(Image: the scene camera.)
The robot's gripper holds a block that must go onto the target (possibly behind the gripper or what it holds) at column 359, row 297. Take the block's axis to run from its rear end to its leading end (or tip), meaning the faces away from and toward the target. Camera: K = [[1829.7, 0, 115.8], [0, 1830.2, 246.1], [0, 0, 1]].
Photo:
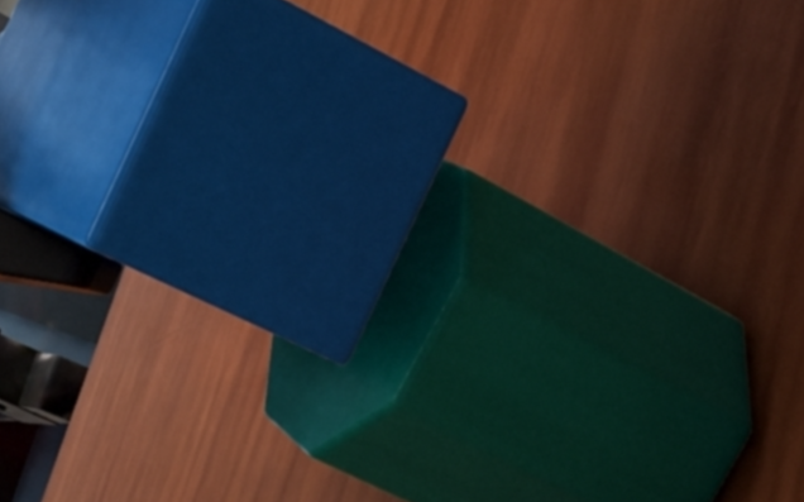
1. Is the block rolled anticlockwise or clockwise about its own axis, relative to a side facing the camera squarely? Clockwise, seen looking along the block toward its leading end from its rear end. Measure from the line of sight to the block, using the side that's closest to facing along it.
anticlockwise
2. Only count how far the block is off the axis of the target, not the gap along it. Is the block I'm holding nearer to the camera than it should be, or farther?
It's farther than it should be.
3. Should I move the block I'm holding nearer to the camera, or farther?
I should move it nearer.
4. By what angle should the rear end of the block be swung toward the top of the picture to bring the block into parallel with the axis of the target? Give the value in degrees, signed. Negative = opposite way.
1
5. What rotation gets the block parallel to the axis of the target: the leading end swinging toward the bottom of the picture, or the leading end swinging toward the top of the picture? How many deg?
down, 1 deg
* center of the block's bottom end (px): (286, 196)
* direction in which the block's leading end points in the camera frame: [0.85, 0.40, 0.35]
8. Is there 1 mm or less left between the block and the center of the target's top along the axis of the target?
no
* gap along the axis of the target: 11.5 mm
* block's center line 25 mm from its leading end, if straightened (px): (93, 95)
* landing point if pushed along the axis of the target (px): (369, 240)
